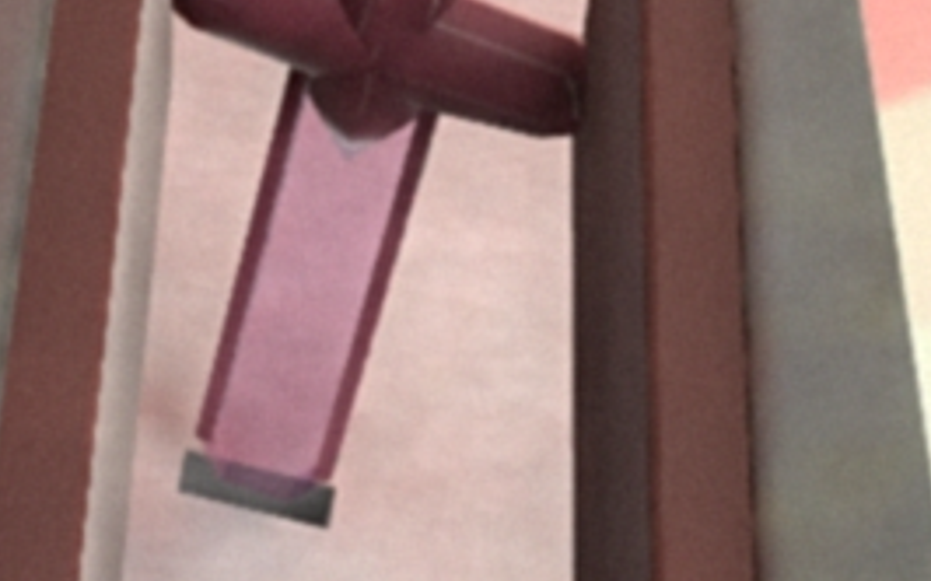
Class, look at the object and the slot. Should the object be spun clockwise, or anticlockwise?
anticlockwise
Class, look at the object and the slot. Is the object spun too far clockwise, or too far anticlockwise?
clockwise
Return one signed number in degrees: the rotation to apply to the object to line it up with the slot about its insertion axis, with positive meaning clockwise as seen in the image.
-7
